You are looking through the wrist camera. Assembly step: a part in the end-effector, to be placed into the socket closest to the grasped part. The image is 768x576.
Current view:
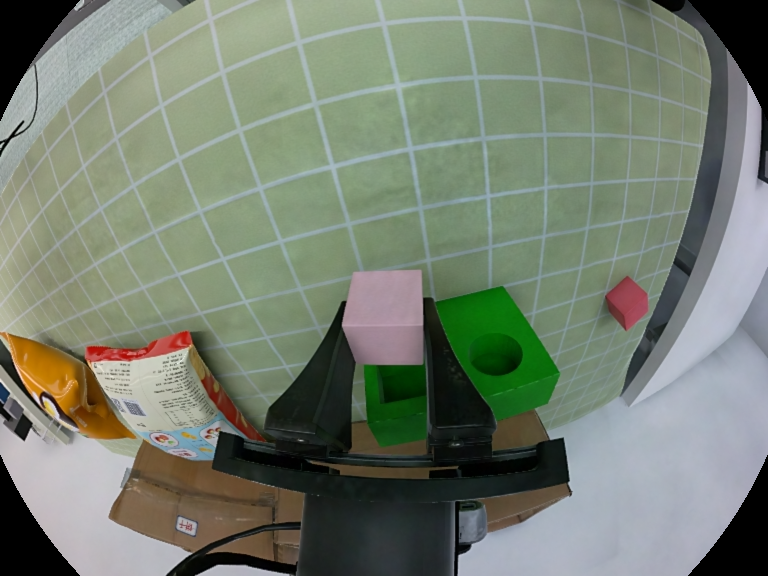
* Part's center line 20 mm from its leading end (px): (387, 315)

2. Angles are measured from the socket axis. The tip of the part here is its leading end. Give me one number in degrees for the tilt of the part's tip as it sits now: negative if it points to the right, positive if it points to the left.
+3°

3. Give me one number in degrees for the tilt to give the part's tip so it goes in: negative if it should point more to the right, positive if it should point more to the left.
-3°
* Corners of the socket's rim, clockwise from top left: (375, 359), (428, 347), (440, 391), (379, 404)
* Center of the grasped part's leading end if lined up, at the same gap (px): (397, 340)
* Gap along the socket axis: 31.9 mm
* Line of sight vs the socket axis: 37 degrees
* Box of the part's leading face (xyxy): [356, 312, 423, 365]
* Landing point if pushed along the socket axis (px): (400, 372)

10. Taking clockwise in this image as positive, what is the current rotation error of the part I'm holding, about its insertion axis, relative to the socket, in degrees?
+11°

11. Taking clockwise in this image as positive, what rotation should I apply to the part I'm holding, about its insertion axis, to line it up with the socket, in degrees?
-11°

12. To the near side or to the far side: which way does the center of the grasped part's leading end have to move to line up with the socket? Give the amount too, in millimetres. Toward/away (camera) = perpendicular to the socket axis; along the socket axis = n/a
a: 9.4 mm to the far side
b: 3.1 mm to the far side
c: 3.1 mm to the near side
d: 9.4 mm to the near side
c

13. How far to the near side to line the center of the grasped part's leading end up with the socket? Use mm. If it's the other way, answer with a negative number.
3.1

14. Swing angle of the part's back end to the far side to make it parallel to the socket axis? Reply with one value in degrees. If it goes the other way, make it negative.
10

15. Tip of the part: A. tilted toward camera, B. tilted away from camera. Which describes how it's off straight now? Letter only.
B
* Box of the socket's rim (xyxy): [375, 347, 440, 404]
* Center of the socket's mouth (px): (406, 374)
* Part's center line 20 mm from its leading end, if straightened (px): (384, 310)

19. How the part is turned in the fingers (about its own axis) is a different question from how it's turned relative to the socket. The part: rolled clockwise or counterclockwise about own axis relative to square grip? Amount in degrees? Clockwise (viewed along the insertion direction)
Clockwise, 1 degree
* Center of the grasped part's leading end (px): (391, 337)
